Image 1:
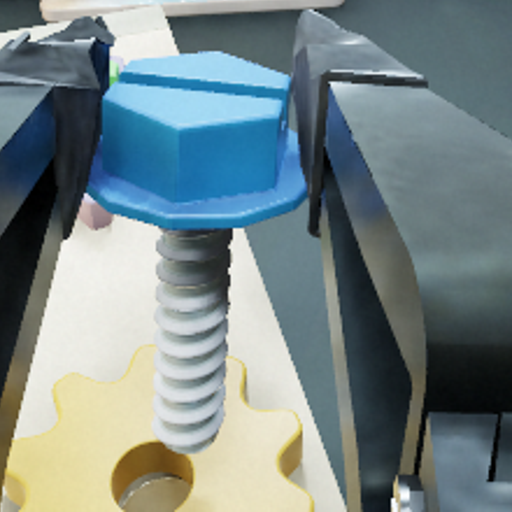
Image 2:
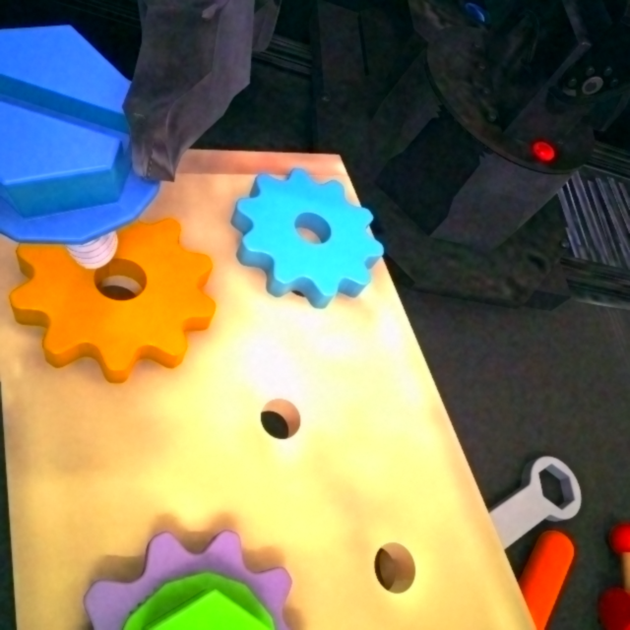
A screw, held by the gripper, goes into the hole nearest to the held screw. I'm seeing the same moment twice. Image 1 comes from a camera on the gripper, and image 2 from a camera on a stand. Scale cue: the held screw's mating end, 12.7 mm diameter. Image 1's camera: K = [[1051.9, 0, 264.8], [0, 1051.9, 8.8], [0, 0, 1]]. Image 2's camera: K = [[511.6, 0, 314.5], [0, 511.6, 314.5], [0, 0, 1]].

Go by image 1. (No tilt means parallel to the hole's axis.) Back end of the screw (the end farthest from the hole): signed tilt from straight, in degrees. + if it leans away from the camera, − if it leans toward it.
15°
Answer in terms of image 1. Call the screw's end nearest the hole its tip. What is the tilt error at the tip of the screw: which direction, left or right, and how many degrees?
Left, 7°
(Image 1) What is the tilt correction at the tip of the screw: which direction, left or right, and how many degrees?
Right, 7°
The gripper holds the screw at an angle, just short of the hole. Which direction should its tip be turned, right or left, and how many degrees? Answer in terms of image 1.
Right, 7 degrees
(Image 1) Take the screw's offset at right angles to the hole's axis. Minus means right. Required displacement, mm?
7 mm
